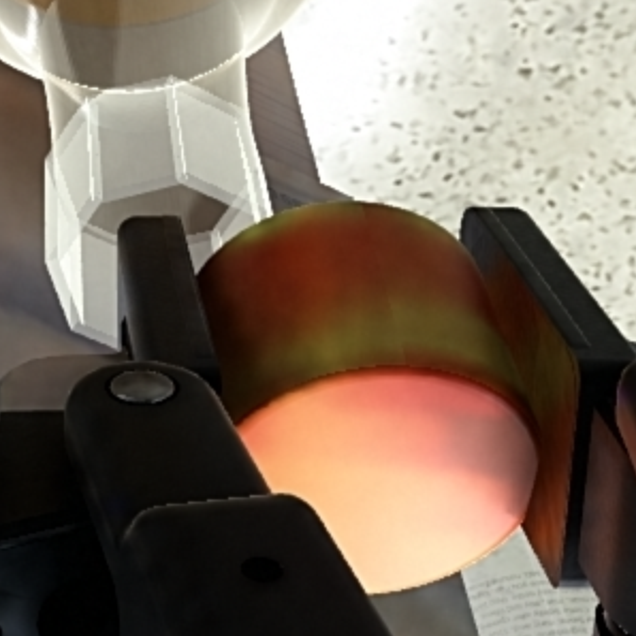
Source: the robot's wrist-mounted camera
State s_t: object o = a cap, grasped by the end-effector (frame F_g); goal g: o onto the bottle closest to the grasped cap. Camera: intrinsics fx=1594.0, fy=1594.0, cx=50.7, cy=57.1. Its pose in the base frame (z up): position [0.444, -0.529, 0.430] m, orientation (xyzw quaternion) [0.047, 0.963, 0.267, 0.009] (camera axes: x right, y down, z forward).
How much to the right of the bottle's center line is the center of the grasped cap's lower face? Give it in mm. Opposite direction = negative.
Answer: 16

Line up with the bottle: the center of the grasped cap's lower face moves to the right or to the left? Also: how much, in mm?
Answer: left, 16 mm

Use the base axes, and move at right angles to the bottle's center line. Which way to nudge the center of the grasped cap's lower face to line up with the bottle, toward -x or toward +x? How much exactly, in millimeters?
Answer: +x, 16 mm

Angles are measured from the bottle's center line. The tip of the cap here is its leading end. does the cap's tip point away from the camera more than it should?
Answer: no

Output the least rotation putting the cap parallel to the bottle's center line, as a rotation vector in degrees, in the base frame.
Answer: [4, 0, 0]

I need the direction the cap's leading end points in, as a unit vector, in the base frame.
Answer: [0.00, -0.07, -1.00]

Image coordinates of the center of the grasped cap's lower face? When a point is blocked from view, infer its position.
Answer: [330, 312]

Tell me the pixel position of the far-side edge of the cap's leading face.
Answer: [344, 415]

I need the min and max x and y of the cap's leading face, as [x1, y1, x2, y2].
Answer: [179, 195, 483, 417]

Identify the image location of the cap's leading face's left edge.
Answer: [180, 335]

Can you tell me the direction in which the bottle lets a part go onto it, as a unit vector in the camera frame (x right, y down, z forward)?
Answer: [-0.01, -0.51, 0.86]

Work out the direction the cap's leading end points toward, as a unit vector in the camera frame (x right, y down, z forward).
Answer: [-0.02, -0.57, 0.82]

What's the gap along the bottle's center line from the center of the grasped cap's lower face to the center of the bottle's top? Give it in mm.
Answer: 9 mm

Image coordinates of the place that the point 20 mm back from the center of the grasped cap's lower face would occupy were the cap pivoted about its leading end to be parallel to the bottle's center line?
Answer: [365, 456]

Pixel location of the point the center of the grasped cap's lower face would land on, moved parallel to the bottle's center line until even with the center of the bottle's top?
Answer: [317, 259]
